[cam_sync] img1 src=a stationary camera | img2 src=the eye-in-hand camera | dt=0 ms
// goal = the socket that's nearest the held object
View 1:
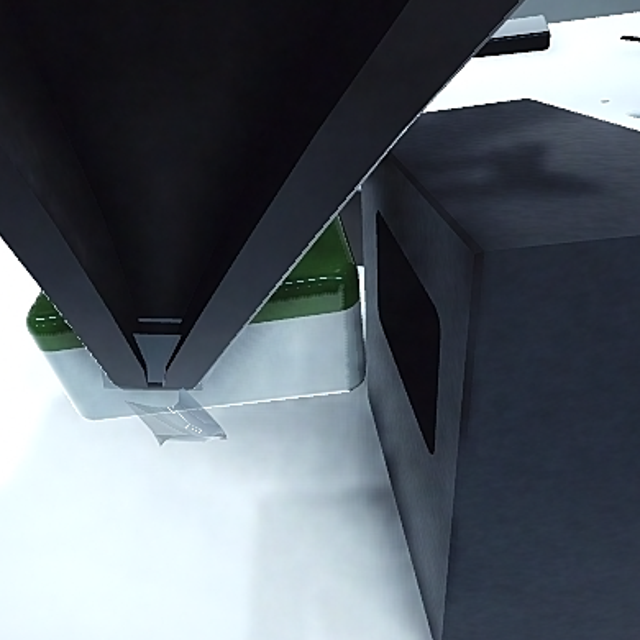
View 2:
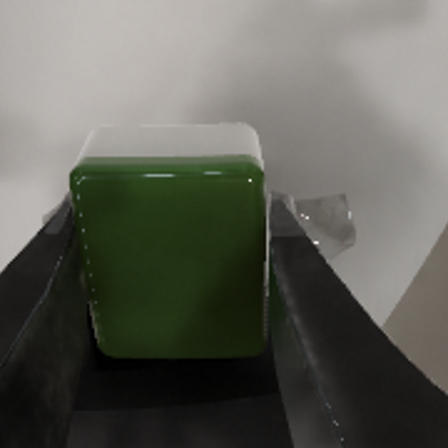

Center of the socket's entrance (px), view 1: (400,316)
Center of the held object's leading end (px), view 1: (345,265)
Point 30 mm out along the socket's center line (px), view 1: (205,334)
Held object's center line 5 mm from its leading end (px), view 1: (313,270)
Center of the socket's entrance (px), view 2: (158,332)
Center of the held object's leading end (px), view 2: (184,328)
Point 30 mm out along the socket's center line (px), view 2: (147,227)
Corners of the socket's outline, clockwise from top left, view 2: (85,303), (225,294), (243,359), (81,371)
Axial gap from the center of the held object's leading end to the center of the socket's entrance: 7 mm
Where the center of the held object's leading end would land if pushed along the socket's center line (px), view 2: (186,350)
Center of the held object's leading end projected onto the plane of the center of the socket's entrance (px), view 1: (392,261)

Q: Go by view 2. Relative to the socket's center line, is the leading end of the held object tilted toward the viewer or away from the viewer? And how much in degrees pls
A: Toward, 2.8°

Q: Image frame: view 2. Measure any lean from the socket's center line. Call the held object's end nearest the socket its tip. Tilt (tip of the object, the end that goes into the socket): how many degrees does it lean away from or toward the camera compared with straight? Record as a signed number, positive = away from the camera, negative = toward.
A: -2.8°

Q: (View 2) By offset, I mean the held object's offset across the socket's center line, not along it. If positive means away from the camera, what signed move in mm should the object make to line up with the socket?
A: +7 mm

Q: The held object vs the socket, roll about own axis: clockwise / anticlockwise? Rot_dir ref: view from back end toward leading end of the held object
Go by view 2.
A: Clockwise

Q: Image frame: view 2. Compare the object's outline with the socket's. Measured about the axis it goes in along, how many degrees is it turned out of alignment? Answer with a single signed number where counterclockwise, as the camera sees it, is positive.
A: -7.9 degrees
